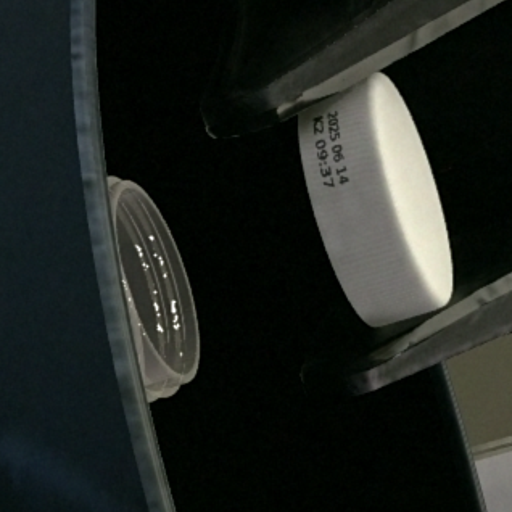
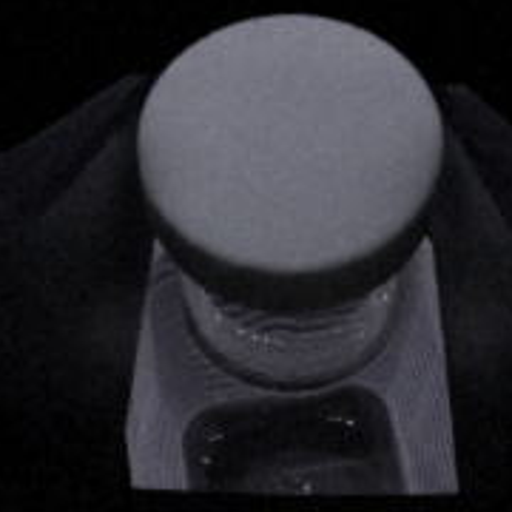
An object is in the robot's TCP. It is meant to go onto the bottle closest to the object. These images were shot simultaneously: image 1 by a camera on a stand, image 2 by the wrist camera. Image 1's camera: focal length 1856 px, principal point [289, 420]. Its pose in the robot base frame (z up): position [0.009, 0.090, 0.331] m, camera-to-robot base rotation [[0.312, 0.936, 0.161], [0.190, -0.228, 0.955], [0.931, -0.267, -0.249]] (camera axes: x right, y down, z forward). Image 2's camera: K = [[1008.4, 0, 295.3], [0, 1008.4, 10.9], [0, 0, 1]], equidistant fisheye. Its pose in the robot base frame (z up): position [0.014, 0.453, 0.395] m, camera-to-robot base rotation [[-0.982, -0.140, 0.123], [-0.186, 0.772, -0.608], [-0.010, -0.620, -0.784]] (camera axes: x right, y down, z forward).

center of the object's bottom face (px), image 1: [342, 209]
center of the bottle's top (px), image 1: [158, 281]
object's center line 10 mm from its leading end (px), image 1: [400, 192]
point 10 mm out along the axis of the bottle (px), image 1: [214, 263]
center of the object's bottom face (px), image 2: [291, 180]
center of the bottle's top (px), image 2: [288, 246]
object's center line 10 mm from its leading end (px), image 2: [289, 140]
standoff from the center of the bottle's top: 32.1 mm
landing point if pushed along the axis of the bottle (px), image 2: [293, 273]
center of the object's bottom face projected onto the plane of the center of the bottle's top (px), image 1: [162, 266]
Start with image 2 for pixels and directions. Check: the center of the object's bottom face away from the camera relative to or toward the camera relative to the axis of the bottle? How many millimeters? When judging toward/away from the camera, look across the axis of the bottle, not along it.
toward, 4.9 mm
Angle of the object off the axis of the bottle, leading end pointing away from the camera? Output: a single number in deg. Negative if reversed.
-1.8
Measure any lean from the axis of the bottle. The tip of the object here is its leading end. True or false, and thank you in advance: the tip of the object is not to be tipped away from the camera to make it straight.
False
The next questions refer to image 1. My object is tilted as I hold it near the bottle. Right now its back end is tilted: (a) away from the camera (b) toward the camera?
b
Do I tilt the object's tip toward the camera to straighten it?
Yes.
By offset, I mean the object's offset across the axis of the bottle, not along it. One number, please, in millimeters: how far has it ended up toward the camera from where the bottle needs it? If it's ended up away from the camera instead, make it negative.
-4.5 mm
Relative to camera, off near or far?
Far
